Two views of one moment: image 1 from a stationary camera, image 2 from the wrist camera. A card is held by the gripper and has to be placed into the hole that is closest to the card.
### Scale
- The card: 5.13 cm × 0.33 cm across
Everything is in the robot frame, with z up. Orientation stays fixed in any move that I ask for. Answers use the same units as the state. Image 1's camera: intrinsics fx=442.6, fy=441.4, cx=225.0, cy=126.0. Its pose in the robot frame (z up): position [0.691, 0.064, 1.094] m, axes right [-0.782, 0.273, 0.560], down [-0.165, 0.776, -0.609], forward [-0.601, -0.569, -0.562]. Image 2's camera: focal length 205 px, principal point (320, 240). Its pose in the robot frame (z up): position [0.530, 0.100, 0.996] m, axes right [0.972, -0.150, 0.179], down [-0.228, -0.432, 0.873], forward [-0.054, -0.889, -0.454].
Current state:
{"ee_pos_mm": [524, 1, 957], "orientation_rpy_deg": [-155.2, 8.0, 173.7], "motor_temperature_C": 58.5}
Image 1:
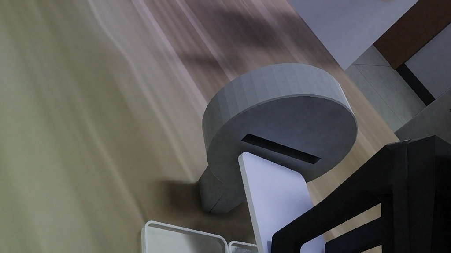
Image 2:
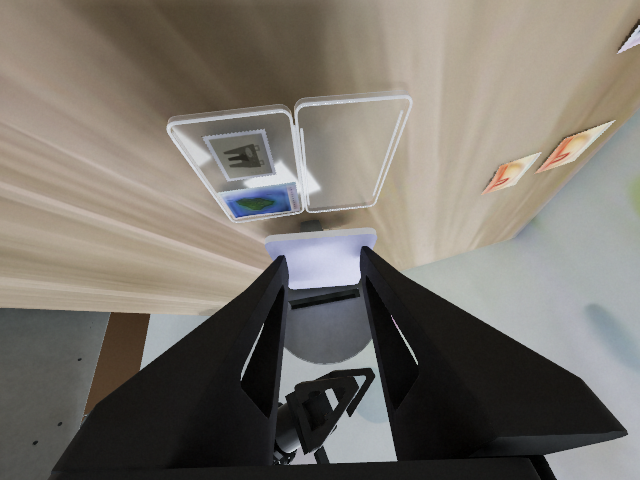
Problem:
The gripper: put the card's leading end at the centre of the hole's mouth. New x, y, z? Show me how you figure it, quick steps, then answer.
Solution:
Now at [524, 1, 957]
Move by [-2, -3, 10]
x: 524 - 2 = 522
y: 1 - 3 = -2
z: 957 + 10 = 967
Final answer: [522, -2, 967]
